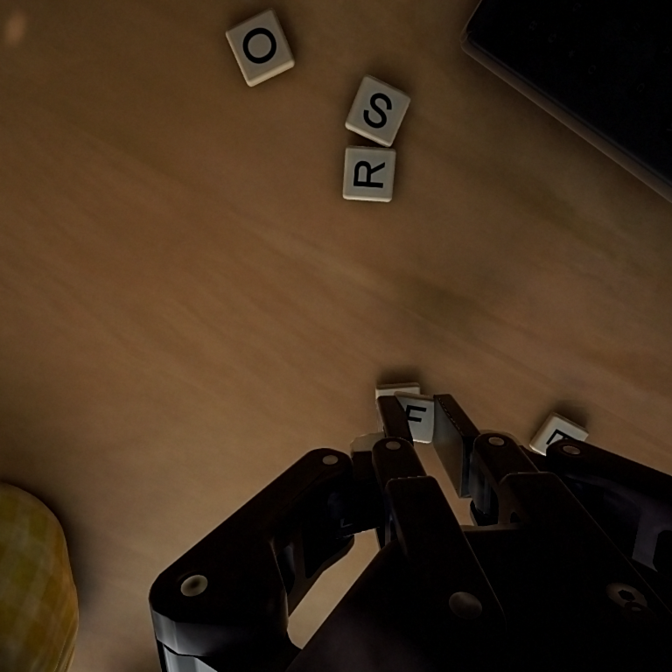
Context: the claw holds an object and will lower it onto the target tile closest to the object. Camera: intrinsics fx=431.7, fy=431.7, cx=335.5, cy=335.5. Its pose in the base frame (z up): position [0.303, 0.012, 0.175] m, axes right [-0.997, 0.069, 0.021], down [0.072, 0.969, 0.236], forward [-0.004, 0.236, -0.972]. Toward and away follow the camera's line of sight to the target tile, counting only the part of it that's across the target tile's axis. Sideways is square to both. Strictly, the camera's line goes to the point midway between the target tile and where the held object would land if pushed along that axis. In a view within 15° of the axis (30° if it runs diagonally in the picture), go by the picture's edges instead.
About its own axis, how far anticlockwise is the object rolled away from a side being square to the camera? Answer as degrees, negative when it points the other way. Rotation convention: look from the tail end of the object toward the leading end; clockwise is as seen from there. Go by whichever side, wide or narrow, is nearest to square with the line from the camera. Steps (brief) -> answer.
Across its leading end, its midline runs from (388, 411) to (434, 418)
Square to the camera, that would run from (390, 424) to (433, 405)
So it's rolled about 35° clockwise
So: -35
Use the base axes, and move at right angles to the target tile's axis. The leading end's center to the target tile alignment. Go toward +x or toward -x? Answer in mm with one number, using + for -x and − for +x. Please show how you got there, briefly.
Move to the right ≈ -3.6 mm, along [-0.94, -0.34, 0.00]
Move away from the viewer ≈ 0.5 mm, along [-0.34, 0.94, 0.00]
x: -3.6 × -0.94 + 0.5 × -0.34 = 3.2 mm
So: -3.2
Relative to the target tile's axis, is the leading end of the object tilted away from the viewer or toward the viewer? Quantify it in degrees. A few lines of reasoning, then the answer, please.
Leading end at (411, 414)
10 mm back along its center line: (417, 426)
If it were straight, that would be at (417, 425)
The difference has a component of 0.8 px away from the viewer
At about 2.45 px/mm, that's 0.8 / 2.45 = 0.3 mm
Its tail end leans asin(0.3 / 10) = 2° that way, so its leading end points toward the viewer
So: 2° toward
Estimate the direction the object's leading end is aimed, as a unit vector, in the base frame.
[0.01, -0.03, -1.00]
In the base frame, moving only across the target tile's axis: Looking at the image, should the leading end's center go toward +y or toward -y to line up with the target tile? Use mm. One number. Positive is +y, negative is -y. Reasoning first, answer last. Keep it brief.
Move to the right ≈ -3.6 mm, along [-0.94, -0.34, 0.00]
Move away from the viewer ≈ 0.5 mm, along [-0.34, 0.94, 0.00]
y: -3.6 × -0.34 + 0.5 × 0.94 = 1.7 mm
So: 1.7
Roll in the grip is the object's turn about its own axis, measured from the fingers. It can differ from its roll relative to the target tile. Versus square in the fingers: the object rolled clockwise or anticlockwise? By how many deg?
12° clockwise
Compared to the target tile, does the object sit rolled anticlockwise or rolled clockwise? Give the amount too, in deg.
15° clockwise
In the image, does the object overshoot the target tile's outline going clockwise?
Yes.
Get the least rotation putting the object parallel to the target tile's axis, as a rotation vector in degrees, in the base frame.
[2, 0, 0]
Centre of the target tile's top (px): (399, 407)
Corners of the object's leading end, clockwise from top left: (394, 389), (440, 396), (429, 439), (383, 432)
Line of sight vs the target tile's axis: 25°
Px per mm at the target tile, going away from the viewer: 2.2
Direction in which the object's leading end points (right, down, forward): [-0.03, -0.27, 0.96]
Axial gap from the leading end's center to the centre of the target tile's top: 12.1 mm
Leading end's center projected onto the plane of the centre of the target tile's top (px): (406, 403)
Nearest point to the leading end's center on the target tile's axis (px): (404, 419)
